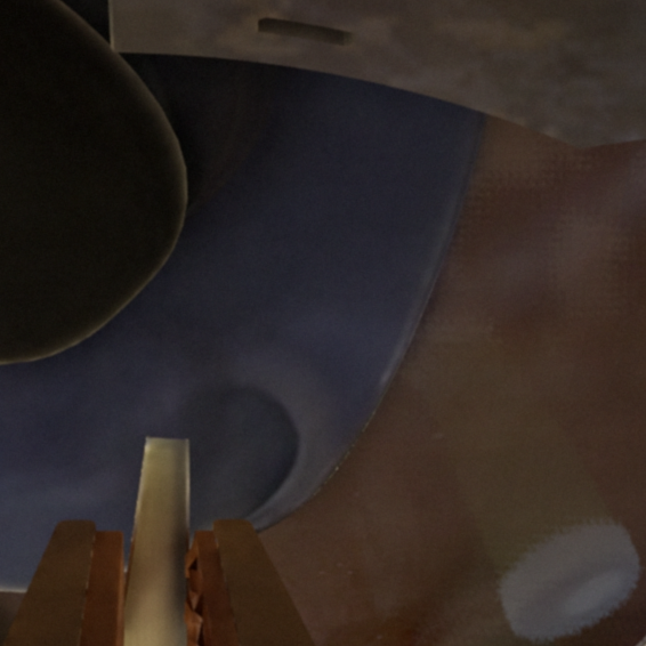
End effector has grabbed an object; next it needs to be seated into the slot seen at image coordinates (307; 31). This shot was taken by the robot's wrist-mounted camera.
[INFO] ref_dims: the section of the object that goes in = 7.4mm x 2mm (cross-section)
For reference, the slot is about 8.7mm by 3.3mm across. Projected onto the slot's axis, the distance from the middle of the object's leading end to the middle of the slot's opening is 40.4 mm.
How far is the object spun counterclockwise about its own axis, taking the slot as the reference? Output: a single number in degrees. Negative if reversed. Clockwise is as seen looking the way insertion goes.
+2
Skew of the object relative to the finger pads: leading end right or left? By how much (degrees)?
right, 4 degrees
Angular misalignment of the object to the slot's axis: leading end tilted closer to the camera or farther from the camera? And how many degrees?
farther, 9 degrees
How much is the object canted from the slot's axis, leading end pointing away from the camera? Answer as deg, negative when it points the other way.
+9
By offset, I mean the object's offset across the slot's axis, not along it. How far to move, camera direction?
10.7 mm toward the camera.
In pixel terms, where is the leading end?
(167, 438)
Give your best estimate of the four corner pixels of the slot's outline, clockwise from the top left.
(260, 16), (362, 34), (348, 47), (252, 31)
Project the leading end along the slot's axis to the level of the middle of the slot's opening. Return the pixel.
(178, 66)
